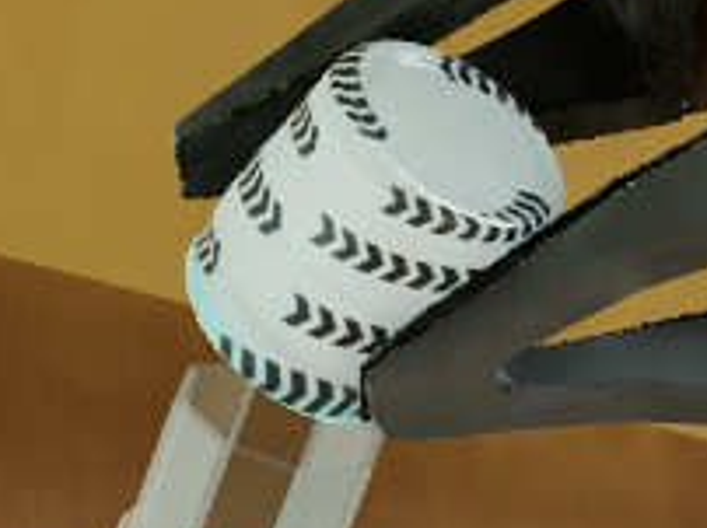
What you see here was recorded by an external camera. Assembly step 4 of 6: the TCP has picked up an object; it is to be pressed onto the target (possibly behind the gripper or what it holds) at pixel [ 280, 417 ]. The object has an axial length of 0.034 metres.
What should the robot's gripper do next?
Tilt the object's tail end 14.7° left and 11.5° away from the camera, pivoting on its lower end. Move the object 3.5 mm towards the camera. Then push it straight on.
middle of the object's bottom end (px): (299, 326)
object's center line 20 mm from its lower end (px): (389, 214)
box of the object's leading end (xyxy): [180, 225, 417, 431]
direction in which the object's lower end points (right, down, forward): [-0.40, 0.61, 0.68]
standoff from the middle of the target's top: 10.5 mm
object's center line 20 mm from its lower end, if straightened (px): (354, 179)
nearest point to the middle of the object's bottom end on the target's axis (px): (308, 342)
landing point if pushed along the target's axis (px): (271, 400)
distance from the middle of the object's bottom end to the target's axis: 3.9 mm
